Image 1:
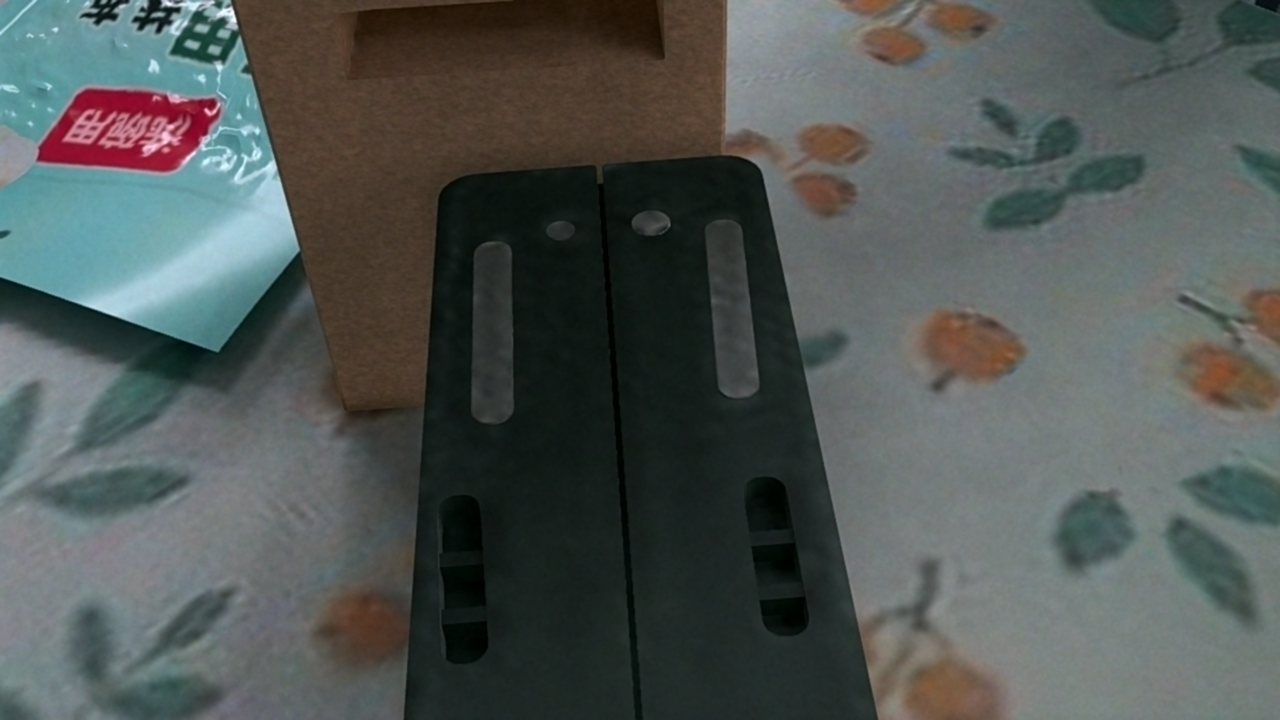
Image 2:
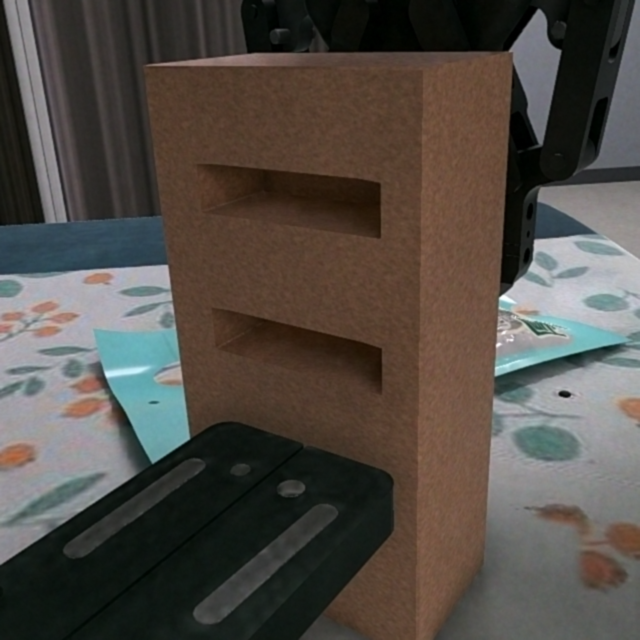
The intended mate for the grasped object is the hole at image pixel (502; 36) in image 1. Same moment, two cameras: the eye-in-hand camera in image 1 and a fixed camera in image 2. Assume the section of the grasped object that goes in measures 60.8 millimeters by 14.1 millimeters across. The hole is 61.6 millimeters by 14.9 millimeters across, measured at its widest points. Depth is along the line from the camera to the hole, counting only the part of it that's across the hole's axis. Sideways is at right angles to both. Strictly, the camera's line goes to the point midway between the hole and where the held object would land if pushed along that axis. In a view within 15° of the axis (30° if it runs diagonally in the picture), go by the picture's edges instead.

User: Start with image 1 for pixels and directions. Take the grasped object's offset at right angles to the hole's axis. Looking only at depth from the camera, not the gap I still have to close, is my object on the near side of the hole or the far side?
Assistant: It's on the far side.

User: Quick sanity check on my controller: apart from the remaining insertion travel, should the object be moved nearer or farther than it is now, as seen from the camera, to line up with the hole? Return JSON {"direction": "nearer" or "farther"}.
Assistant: {"direction": "nearer"}

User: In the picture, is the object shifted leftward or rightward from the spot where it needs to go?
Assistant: It's shifted rightward.

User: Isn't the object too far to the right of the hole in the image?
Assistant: Yes

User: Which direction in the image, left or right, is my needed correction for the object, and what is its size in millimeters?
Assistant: Left, 17.9 mm
